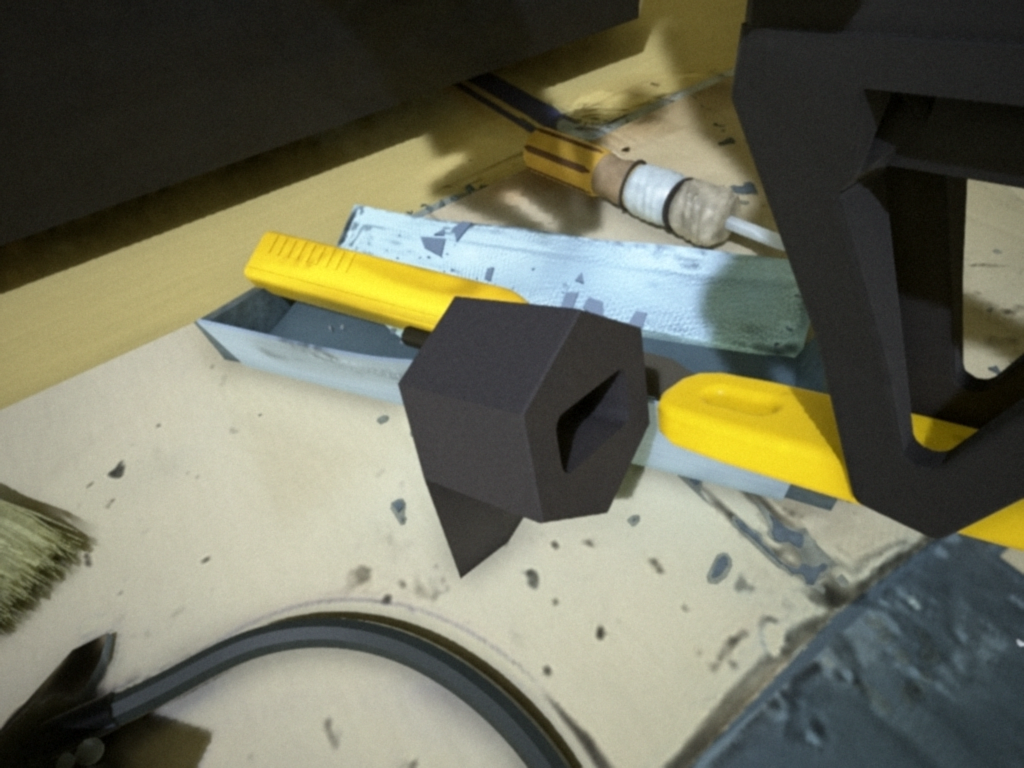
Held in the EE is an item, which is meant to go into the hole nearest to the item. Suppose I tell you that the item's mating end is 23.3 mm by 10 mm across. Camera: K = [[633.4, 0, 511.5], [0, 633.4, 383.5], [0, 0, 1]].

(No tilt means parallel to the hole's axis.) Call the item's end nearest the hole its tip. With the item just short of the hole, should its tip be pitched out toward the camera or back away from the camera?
Out toward the camera
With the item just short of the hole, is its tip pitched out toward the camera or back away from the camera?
Back away from the camera
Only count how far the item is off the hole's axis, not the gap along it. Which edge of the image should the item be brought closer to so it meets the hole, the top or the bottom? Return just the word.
bottom
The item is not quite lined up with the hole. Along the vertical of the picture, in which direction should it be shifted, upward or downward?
Downward
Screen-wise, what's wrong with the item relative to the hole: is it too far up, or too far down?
It's too far up on the screen.
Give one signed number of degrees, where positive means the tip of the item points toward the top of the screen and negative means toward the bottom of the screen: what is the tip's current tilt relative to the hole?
4
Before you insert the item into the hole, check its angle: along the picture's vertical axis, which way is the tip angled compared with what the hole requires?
Up
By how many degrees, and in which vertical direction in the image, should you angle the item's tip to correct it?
4° down
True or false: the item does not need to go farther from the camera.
True
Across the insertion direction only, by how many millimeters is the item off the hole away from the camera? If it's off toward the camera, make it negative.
+16.5 mm
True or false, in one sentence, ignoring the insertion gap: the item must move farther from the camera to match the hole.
False, it must not move farther from the camera.
